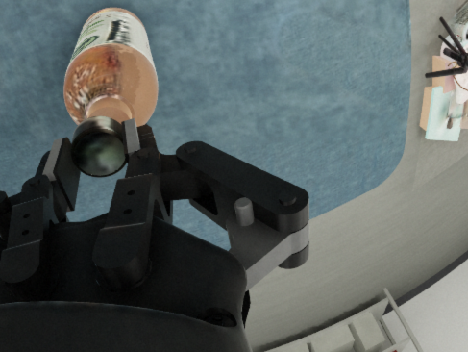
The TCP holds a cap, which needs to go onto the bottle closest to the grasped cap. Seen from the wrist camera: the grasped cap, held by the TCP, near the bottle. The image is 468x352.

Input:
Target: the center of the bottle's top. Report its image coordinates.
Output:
(108,127)
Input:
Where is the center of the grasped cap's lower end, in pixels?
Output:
(100,140)
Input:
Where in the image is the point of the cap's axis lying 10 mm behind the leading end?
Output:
(100,150)
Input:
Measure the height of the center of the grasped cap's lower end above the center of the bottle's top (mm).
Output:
11.5
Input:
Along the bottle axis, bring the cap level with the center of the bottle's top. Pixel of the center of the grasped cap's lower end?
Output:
(101,129)
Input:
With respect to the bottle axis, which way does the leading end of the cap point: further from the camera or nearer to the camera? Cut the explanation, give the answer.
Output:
Further
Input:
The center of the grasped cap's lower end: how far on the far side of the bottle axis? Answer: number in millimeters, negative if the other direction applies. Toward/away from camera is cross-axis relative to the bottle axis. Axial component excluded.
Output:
1.6
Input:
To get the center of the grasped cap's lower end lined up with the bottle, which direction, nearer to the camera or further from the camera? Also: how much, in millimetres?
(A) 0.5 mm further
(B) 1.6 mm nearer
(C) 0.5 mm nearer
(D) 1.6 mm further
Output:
B
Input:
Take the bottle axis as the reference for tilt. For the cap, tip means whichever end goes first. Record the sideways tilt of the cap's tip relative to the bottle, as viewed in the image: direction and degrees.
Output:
Left, 3.2°
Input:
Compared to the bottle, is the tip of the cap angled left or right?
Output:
Left.
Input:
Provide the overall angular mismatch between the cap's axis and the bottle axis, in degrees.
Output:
4.5
